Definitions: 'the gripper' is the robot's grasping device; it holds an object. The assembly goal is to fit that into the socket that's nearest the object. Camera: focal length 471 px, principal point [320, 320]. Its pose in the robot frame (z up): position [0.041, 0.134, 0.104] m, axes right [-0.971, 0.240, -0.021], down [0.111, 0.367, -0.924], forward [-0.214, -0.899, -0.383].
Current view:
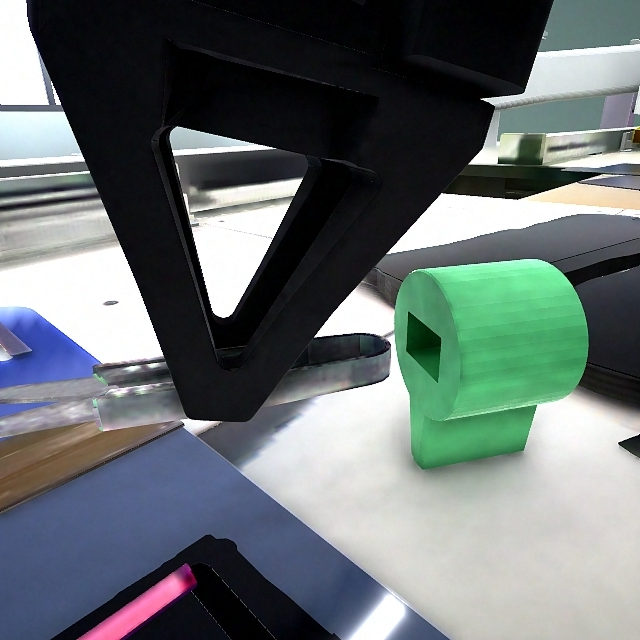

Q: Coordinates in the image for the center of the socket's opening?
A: [422, 345]

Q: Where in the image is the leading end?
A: [389, 353]

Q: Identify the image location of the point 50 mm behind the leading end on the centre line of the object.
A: [195, 380]

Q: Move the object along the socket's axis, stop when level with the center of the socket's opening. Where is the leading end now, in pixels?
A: [441, 346]

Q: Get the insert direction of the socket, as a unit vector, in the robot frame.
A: [-1.00, 0.00, 0.00]

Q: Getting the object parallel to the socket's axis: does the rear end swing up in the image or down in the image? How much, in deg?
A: 0°

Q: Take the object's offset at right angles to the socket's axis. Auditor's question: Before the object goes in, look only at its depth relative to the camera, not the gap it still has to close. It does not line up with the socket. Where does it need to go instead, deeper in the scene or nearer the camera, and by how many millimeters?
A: Deeper in the scene, 13 mm

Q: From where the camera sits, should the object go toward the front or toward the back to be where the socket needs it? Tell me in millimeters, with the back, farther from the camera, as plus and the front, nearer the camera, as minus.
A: +13 mm

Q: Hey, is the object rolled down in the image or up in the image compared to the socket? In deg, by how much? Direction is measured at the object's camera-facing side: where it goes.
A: 0°

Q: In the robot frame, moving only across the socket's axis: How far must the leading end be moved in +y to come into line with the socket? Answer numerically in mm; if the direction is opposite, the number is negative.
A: -12

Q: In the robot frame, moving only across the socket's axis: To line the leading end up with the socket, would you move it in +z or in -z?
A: -z

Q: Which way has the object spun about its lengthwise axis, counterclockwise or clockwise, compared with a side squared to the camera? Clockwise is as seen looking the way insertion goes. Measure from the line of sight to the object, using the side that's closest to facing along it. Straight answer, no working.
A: Clockwise

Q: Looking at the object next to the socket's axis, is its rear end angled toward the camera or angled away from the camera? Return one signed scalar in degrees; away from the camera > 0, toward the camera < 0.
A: 0

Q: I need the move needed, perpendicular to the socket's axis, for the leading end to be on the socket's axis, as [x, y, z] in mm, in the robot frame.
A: [0.0, -11.6, -4.9]
